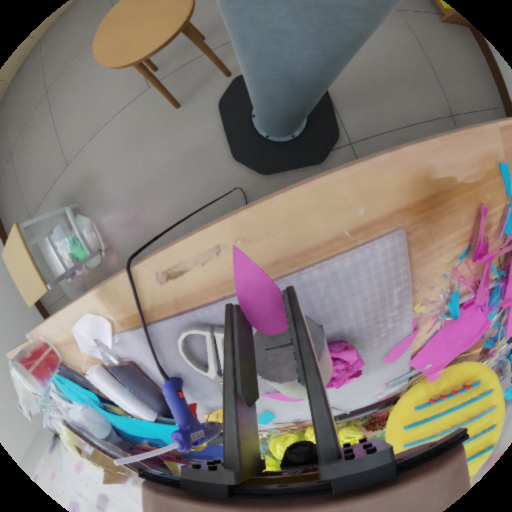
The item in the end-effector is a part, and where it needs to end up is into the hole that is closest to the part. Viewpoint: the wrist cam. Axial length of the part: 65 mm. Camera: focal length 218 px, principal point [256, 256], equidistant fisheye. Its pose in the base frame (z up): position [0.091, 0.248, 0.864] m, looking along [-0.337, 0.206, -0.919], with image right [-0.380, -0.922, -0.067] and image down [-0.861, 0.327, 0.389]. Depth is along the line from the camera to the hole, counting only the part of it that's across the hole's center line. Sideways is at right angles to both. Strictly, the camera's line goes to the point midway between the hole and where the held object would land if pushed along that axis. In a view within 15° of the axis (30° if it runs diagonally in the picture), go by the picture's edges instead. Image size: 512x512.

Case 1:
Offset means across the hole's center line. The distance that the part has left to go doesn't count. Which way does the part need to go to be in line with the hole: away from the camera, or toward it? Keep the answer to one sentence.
It needs to go toward the camera.

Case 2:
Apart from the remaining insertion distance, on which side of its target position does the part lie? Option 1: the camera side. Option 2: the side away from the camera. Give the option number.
2

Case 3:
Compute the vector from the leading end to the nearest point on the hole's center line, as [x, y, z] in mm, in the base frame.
[-0.7, -0.1, 2.5]

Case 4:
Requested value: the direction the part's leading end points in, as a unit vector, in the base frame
[-1.00, 0.00, -0.07]

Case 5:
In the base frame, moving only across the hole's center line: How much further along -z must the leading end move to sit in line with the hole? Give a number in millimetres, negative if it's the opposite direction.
-2

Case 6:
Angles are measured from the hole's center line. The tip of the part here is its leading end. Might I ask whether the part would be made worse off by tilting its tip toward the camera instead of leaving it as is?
Yes
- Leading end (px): [277, 333]
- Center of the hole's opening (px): [284, 345]
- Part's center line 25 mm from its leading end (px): [263, 305]
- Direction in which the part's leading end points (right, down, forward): [0.38, 0.83, 0.40]
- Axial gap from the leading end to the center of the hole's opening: 14 mm
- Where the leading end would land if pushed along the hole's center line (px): [284, 342]
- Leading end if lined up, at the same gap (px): [278, 336]
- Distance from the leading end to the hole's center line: 3 mm
